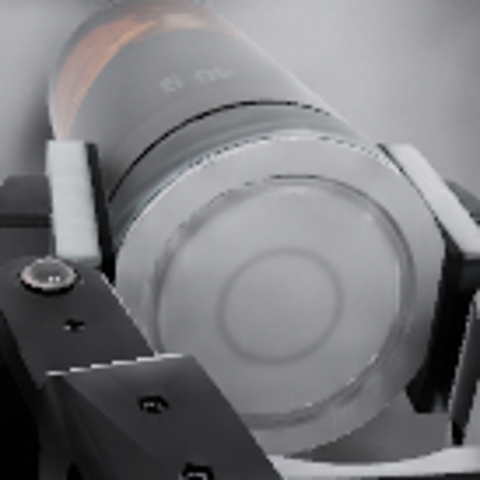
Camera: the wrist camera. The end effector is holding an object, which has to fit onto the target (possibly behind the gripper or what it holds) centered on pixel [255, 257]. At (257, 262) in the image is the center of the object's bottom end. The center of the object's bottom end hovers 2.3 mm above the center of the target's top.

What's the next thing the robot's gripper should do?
Swing the object's rear end 3.0° toward the top of the picture, pivoting on its leading end. Then guide it straight on.
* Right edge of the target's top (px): (408, 251)
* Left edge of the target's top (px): (92, 261)
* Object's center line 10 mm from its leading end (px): (275, 297)
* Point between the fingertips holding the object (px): (222, 202)
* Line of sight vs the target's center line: 24.8°
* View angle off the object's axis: 27.3°
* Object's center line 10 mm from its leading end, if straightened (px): (276, 293)
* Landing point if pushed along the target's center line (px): (253, 255)
